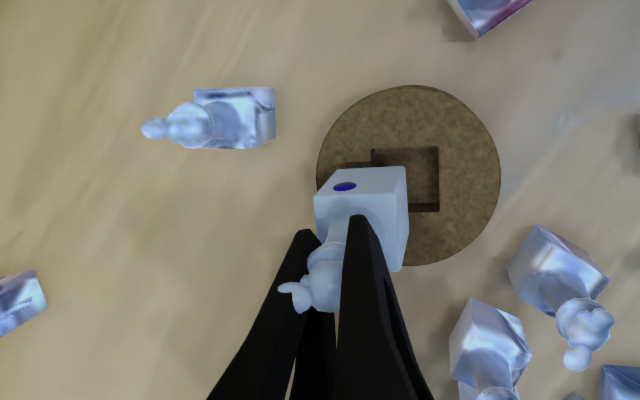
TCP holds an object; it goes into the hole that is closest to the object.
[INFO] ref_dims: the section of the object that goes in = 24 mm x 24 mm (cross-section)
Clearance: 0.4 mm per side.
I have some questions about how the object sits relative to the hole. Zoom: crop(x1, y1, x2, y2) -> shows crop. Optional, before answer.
crop(250, 110, 470, 330)
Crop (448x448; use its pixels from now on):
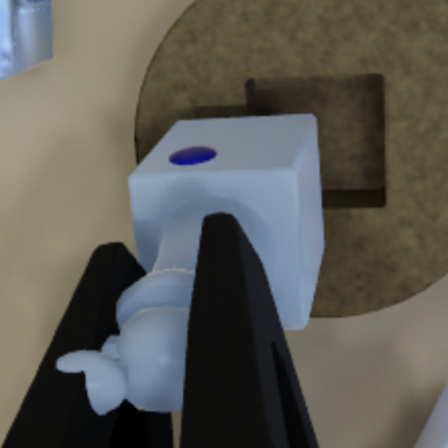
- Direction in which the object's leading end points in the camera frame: [0.24, -0.29, 0.93]
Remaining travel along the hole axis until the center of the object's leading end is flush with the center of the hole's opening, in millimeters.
Can't tell exactly when looking along the axis: probably 2 to 23 mm. A look from the side would settle it.
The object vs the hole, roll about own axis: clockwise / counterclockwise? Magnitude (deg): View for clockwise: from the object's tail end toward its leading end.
Counterclockwise, 1 degree
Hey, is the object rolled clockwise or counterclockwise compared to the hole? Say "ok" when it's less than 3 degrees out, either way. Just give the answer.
ok
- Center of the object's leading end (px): (249, 184)
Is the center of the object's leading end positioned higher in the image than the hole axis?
No
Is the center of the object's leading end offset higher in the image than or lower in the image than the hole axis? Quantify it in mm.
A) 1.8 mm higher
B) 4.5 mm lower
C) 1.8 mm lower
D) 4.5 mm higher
B
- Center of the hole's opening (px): (315, 143)
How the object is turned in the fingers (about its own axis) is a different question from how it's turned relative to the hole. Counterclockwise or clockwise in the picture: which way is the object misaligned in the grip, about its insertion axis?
clockwise
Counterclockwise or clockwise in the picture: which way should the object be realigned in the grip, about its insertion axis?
counterclockwise
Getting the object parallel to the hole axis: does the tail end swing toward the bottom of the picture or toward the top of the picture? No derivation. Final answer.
Up
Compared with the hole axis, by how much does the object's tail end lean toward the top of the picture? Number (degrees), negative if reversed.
-4
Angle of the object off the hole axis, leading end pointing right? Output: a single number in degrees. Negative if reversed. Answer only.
1
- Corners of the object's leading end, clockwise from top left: (174, 119), (316, 112), (325, 249), (188, 251)
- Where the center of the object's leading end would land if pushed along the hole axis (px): (259, 164)
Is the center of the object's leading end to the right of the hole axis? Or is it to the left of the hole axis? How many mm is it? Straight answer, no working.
Left, 10.0 mm
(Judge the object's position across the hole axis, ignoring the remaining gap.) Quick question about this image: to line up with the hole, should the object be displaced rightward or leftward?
It should be displaced rightward.
